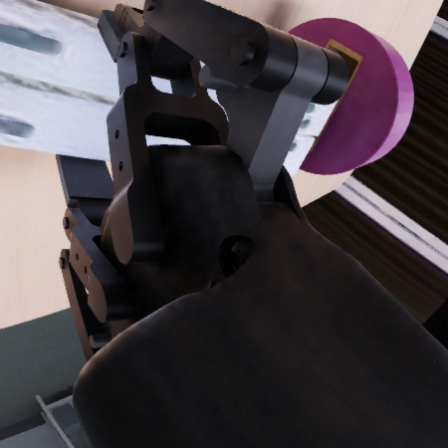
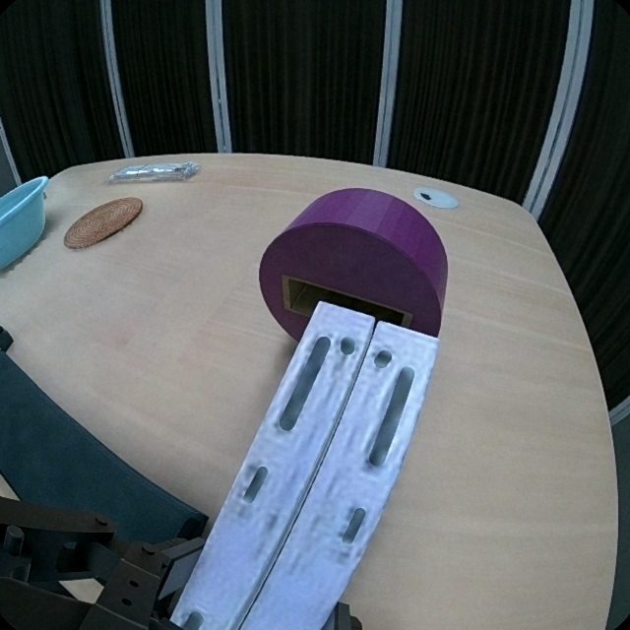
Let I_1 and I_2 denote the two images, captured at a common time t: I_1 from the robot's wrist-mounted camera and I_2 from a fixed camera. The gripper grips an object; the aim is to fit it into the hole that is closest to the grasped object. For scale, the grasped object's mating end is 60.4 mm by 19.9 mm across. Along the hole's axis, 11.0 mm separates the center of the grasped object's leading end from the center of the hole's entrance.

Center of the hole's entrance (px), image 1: [321, 95]
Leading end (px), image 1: [307, 131]
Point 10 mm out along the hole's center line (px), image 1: [314, 95]
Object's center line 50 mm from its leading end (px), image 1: [249, 121]
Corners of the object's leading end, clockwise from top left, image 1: [320, 84], [340, 99], [294, 176], [278, 159]
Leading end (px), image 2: [378, 327]
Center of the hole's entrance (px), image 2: [342, 311]
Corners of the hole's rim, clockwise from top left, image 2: [288, 277], [405, 313], [395, 343], [290, 309]
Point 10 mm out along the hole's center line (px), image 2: [336, 323]
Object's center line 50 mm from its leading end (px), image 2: [341, 423]
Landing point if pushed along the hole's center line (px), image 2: [383, 312]
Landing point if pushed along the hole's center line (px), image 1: [315, 130]
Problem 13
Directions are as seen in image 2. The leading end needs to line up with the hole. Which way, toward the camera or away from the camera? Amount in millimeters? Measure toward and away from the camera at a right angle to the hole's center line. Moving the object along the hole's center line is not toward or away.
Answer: Away, 12.1 mm
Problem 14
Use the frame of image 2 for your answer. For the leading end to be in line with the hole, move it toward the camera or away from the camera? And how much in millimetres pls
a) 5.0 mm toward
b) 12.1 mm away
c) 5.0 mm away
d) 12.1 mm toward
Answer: b
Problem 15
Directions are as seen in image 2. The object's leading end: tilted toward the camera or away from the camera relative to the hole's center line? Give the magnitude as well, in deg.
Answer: Toward, 16°
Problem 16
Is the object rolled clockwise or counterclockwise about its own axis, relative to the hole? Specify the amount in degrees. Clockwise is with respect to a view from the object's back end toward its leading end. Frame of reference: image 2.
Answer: Clockwise, 1°
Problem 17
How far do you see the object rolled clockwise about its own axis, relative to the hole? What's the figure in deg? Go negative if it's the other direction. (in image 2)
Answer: 1
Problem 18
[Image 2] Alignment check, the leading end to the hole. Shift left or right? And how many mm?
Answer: Left, 20.2 mm
